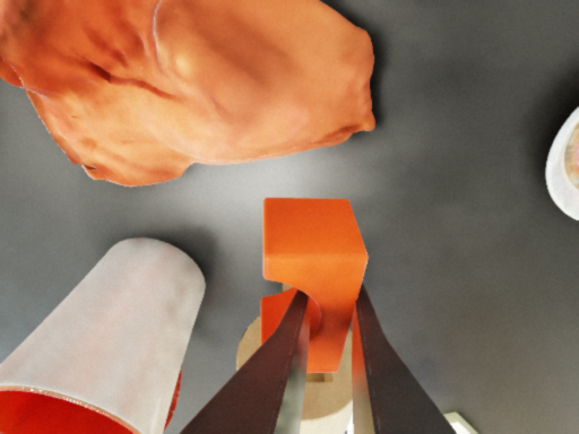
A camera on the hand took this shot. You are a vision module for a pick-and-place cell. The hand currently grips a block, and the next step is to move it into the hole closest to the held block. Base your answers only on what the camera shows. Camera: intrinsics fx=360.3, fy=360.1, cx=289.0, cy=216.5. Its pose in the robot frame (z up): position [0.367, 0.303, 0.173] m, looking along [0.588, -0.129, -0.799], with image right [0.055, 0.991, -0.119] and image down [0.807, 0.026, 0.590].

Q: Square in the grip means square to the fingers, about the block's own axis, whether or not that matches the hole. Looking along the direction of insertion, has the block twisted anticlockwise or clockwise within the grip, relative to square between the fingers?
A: anticlockwise
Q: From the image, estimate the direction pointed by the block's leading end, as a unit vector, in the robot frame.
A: [0.99, -0.12, 0.00]
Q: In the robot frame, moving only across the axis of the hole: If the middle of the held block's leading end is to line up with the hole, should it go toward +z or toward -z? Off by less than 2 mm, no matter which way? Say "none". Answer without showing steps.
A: -z
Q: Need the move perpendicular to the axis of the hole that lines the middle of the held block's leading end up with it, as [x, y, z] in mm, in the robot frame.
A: [0.3, 2.6, -22.6]
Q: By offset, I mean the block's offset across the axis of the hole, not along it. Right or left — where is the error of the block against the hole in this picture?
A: Left
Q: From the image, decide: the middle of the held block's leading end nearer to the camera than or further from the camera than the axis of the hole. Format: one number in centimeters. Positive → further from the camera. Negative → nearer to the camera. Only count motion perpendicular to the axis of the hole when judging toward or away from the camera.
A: -2.3
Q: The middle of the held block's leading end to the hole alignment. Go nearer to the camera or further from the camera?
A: further
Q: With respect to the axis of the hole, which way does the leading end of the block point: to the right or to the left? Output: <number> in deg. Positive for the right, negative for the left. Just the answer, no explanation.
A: -1
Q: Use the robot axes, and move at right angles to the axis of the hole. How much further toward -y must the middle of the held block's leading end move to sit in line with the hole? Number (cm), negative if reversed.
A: -0.3
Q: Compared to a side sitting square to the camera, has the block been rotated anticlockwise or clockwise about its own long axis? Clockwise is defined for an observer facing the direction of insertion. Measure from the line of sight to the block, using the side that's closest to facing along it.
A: anticlockwise
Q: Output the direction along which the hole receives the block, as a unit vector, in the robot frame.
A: [0.99, -0.11, 0.00]
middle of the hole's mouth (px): (300, 354)
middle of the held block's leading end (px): (296, 339)
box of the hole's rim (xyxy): [271, 329, 333, 382]
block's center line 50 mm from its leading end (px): (308, 247)
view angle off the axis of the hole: 33 deg
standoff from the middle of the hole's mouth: 4.5 cm
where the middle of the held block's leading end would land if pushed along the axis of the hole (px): (290, 395)
